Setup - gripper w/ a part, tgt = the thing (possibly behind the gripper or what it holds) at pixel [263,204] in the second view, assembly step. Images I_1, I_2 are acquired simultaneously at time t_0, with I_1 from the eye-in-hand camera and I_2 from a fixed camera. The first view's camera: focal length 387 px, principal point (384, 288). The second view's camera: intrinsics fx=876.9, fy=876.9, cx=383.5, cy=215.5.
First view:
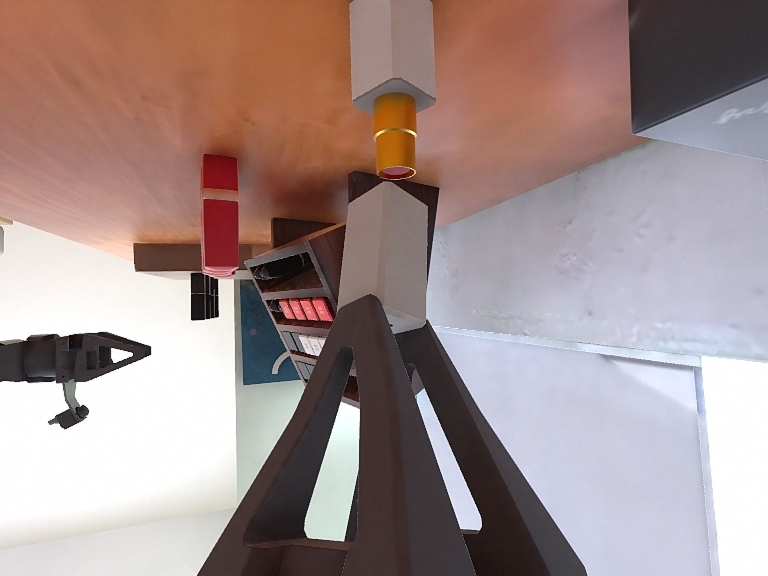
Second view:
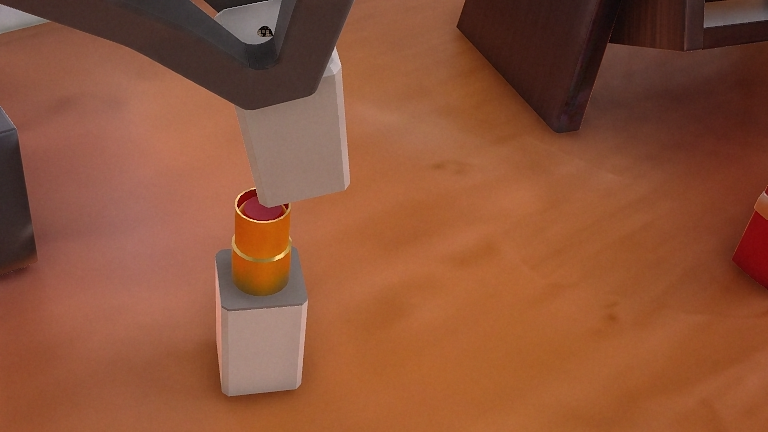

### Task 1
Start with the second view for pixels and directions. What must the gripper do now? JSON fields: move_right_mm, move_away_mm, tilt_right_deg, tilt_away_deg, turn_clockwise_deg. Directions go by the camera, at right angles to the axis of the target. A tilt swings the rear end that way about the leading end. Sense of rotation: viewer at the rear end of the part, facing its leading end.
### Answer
{"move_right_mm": -7.5, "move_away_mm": -5.8, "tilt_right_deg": 8, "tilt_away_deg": 20, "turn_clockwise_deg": 0}
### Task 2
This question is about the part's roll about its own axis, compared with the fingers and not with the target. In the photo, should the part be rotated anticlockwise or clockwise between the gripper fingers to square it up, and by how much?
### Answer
It should be rotated 3° clockwise between the fingers.
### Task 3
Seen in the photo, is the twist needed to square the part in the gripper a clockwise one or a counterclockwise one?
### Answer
It's a clockwise twist.
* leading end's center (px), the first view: (388, 206)
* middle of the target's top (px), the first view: (396, 173)
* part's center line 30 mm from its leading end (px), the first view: (383, 284)
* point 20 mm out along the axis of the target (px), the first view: (398, 233)
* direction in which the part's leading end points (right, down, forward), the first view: [0.06, -0.92, 0.39]
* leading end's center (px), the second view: (297, 160)
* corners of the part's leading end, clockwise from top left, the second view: (244, 134), (331, 115), (352, 188), (260, 209)
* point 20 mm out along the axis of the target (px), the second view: (265, 135)
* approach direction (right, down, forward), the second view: [-0.11, 0.76, 0.64]
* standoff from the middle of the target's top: 9.0 mm
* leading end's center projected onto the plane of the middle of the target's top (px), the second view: (295, 190)
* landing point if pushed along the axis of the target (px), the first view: (387, 181)
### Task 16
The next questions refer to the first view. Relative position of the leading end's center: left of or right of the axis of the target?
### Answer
left
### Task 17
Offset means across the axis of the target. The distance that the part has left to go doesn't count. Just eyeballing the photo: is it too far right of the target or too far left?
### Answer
It's too far left.
